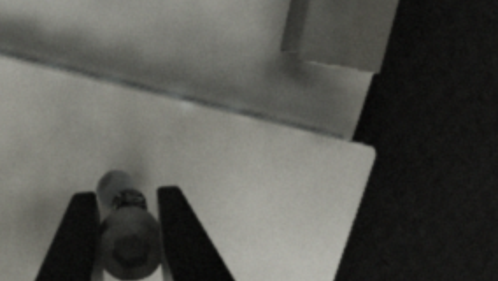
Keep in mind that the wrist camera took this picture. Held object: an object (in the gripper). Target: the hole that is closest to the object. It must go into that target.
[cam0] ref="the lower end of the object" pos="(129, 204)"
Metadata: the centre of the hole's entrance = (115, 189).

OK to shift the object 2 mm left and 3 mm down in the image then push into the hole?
No. That move goes the wrong way. Tilt the object's back end 22 deg right, pivoting on its leading end. Move the object 2 mm left and 3 mm up in the image. Then slide it straight in.

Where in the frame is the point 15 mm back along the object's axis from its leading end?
(130, 227)

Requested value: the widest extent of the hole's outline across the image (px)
40

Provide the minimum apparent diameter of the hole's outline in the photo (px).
35

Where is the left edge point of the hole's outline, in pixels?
(97, 191)

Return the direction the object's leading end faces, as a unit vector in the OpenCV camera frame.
[-0.03, -0.34, 0.94]

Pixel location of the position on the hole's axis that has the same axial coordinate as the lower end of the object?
(121, 193)

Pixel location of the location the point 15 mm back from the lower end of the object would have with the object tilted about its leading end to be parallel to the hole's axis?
(157, 225)

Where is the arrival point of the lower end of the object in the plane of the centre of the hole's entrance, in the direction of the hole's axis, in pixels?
(123, 200)
